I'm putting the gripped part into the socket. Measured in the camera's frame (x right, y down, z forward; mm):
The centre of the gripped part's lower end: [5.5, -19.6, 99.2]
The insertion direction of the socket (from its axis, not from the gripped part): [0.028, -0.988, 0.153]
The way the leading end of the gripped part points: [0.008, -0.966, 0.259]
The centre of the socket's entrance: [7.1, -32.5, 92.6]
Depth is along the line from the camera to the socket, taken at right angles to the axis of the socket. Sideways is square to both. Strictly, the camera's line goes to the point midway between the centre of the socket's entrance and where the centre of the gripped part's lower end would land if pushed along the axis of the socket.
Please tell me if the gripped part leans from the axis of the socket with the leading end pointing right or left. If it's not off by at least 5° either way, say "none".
none

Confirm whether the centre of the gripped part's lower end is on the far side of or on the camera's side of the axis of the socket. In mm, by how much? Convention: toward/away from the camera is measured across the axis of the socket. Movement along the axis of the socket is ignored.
Far side, 8 mm

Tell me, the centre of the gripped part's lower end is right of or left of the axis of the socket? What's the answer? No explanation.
Left

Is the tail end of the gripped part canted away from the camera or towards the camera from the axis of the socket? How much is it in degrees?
Towards, 6°
